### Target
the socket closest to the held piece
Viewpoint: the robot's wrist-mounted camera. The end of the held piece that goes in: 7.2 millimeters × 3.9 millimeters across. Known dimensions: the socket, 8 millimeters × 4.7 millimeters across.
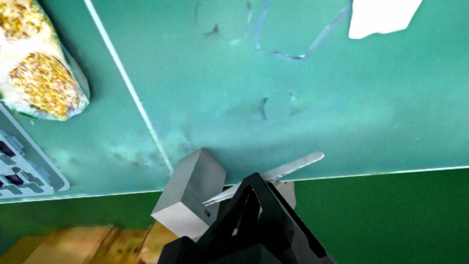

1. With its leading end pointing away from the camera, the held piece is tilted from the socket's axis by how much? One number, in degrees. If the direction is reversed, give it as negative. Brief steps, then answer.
If it were straight, the held piece would be seen about 51° from end-on
It's seen about 52° from end-on
Its back end leans 52 - 51 = 1° further from the camera, so its leading end points nearer to the camera
So: -1

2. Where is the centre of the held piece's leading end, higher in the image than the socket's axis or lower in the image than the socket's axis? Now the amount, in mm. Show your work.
Leading end at (203, 204), socket at (207, 213)
Gap along the axis ≈ 3.0 mm
Pushed straight in, it lands at (201, 205)
Its miss has a component of 9.2 px toward the top of the picture
Scale that way ≈ 1.11 px/mm
Offset = 9.2 / 1.11 = 8.3 mm
So: Higher, 8.3 mm

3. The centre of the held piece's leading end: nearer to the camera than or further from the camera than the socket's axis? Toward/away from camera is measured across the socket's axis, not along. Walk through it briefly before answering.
Leading end at (203, 204), socket at (207, 213)
Gap along the axis ≈ 3.0 mm
Pushed straight in, it lands at (201, 205)
Its miss has a component of 3.6 px nearer to the camera
Scale that way ≈ 0.69 px/mm
Offset = 3.6 / 0.69 = 5.2 mm
So: Nearer

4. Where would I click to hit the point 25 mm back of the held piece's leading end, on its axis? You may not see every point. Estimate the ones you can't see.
(224, 195)

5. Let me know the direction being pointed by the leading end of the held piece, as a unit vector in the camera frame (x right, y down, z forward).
[-0.81, 0.46, 0.37]
